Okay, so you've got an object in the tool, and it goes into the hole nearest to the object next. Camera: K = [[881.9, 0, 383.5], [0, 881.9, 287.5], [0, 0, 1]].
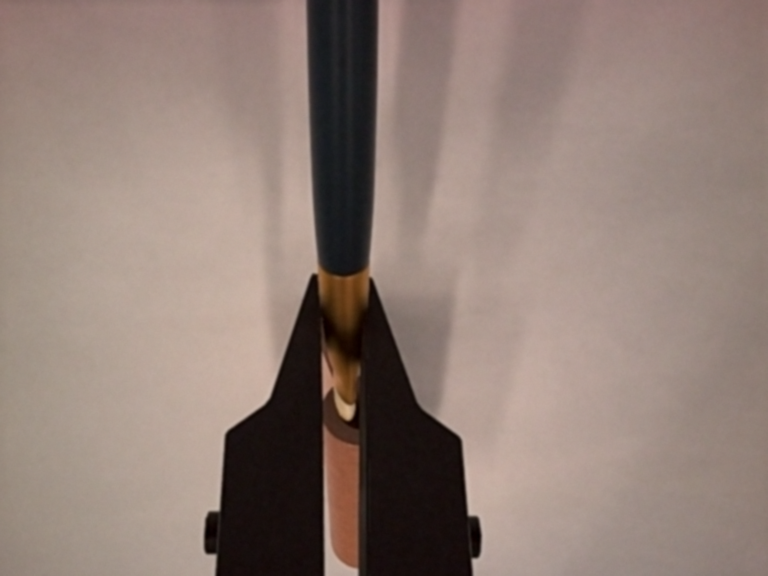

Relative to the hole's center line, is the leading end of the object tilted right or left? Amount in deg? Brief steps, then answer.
Leading end at [344, 414]
50 mm back along its center line: [343, 229]
If it were straight, that would be at [337, 223]
The difference has a component of 6.5 px right
At about 7.4 px/mm, that's 6.5 / 7.4 = 0.9 mm
Its tail end leans asin(0.9 / 50) = 1° that way, so its leading end points left
=> 1 degree left

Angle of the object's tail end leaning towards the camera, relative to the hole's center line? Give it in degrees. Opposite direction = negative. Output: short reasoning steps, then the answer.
Leading end at [344, 414]
50 mm back along its center line: [343, 229]
If it were straight, that would be at [337, 223]
The difference has a component of 5.9 px towards the camera
At about 5.41 px/mm, that's 5.9 / 5.41 = 1.1 mm
Its tail end leans asin(1.1 / 50) = 1° that way, so its leading end points away from the camera
=> 1

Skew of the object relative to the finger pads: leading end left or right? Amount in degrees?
2 degrees right

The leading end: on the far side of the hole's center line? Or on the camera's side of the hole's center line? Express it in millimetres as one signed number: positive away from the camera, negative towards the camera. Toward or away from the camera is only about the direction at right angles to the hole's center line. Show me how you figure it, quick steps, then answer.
Leading end at [344, 414], hole at [361, 409]
Gap along the axis ≈ 5.4 mm
Pushed straight in, it lands at [344, 429]
Its miss has a component of 19.1 px towards the camera
Scale that way ≈ 4.68 px/mm
Offset = 19.1 / 4.68 = 4.1 mm
=> -4.1
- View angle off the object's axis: 30 degrees
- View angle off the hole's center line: 31 degrees
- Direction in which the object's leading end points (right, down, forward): [-0.03, 0.61, 0.79]
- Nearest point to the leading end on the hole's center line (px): [361, 394]
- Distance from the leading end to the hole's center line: 5.2 mm
